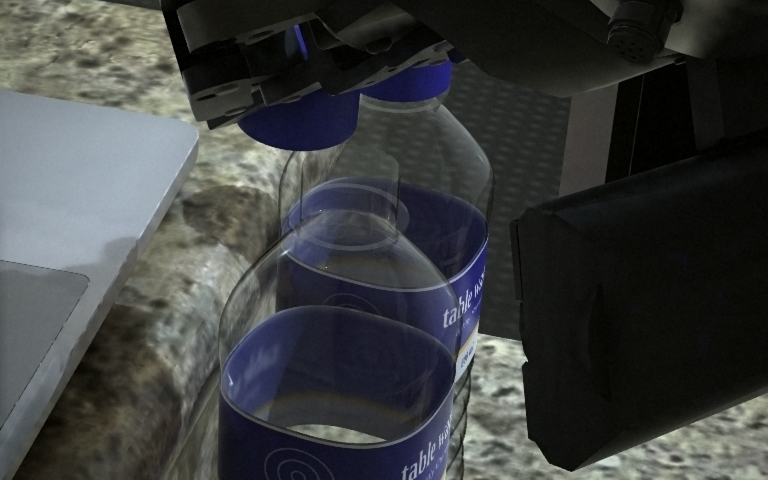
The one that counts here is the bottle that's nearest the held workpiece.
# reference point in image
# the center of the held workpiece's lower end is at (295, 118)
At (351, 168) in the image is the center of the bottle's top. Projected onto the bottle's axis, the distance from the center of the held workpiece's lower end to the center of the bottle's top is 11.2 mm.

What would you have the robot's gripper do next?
Swing the held workpiece's upper end 2° left and 4° away from the camera, pivoting on its leading end. Shift the held workpiece 0.015 m right and 0.004 m towards the camera. Then slide it straight on.

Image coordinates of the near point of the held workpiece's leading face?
(293, 152)

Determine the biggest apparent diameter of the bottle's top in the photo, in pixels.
100 px

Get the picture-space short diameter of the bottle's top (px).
49 px

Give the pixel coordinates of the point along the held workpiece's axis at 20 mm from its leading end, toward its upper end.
(301, 50)

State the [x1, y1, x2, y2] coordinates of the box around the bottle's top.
[301, 143, 401, 193]

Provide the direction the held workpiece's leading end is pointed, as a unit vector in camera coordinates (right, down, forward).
[-0.10, 0.80, 0.58]

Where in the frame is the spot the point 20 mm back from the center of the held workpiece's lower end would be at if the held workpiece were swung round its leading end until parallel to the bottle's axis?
(299, 47)

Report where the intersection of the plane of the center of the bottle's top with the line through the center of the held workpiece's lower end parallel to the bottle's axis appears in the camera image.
(294, 156)

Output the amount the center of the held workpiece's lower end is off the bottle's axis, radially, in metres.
0.015 m
